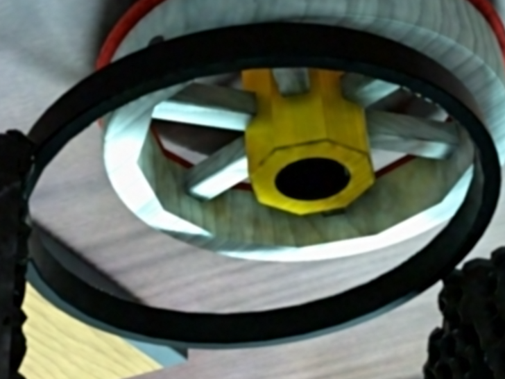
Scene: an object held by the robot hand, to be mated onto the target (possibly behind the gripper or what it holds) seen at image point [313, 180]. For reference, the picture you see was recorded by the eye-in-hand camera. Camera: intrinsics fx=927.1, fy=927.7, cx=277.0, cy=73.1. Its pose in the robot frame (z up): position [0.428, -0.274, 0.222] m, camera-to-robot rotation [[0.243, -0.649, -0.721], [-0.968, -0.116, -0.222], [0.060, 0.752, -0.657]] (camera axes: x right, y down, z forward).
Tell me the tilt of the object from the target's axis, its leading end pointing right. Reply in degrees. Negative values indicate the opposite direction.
-4

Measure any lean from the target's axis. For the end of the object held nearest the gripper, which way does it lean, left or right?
right

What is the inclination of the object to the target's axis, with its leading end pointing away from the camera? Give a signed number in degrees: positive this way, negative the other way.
3

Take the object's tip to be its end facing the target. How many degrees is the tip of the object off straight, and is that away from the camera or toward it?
3°, away from the camera

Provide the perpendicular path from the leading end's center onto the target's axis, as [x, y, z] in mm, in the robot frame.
[0.2, -9.4, 0.0]

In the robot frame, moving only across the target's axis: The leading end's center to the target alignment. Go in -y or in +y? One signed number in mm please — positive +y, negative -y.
-9

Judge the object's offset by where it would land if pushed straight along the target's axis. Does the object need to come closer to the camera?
No.

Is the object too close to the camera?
Yes.

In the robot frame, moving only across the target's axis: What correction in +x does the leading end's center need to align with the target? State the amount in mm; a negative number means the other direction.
0

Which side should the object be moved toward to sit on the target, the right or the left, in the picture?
right

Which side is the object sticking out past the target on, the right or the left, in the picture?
left

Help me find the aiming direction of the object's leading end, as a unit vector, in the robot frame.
[-0.06, 0.05, -1.00]
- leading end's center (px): [255, 196]
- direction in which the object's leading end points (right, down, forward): [-0.12, -0.71, 0.69]
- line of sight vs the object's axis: 54°
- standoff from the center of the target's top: 4 mm
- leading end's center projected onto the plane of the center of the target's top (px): [254, 175]
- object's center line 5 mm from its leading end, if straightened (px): [257, 225]
